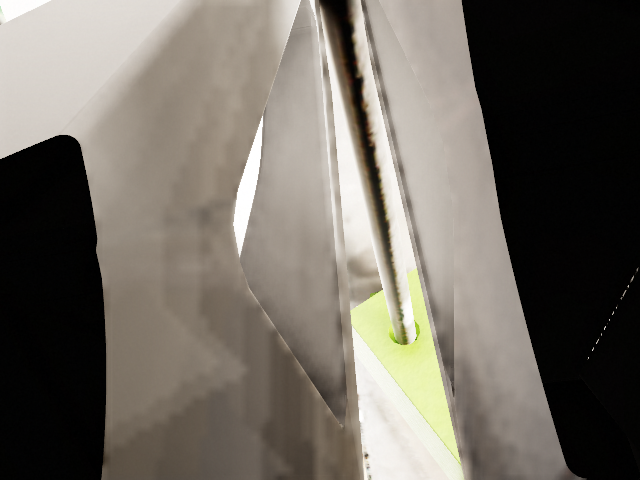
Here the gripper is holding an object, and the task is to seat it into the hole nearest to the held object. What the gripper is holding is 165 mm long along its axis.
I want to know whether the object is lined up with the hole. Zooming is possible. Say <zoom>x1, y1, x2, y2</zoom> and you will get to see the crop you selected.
<zoom>350, 290, 470, 410</zoom>
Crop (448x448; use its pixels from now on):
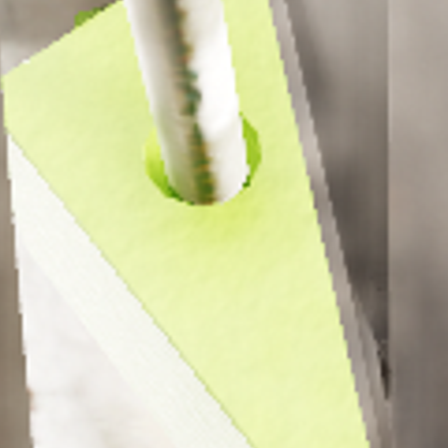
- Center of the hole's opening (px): [201, 153]
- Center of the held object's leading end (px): [207, 168]
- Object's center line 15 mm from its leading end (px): [193, 97]
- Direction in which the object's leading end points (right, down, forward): [0.20, 0.52, 0.83]
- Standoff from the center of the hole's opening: 3.4 mm
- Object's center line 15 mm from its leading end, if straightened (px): [192, 80]
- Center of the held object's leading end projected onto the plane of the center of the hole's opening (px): [210, 186]

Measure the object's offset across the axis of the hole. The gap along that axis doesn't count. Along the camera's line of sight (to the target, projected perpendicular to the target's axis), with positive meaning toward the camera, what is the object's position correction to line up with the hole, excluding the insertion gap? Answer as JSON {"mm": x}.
{"mm": -3.4}

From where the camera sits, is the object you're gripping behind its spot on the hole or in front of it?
In front

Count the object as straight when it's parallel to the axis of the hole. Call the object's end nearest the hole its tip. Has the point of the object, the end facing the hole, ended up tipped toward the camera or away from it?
Away from it

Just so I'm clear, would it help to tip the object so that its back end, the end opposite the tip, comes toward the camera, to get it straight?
No
